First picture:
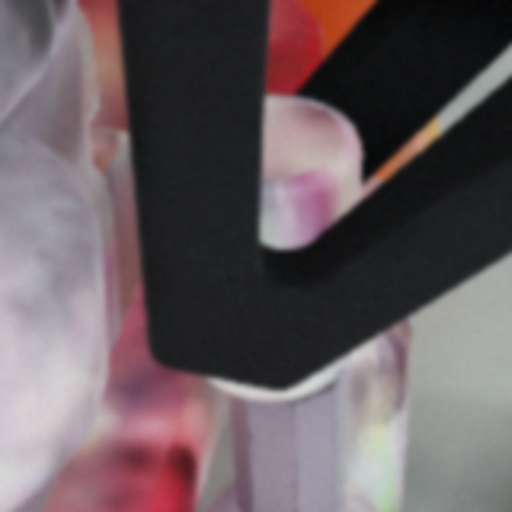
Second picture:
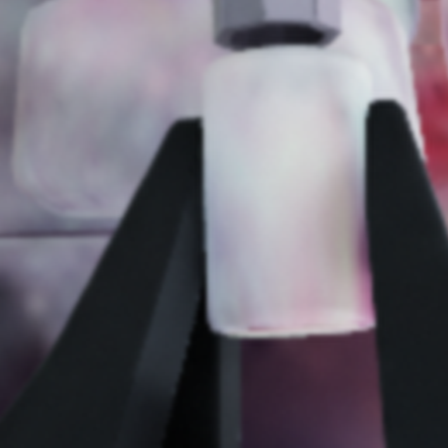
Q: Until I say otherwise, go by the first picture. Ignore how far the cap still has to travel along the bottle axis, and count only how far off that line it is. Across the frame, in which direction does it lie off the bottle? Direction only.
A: left

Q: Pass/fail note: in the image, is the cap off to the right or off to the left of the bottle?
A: Off to the left

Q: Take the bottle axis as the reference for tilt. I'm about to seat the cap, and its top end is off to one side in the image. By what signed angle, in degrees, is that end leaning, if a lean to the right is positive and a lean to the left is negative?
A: 2°

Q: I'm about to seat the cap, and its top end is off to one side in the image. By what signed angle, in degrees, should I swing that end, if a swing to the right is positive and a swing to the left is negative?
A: -2°

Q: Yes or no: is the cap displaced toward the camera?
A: Yes

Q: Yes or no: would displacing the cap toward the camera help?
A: No
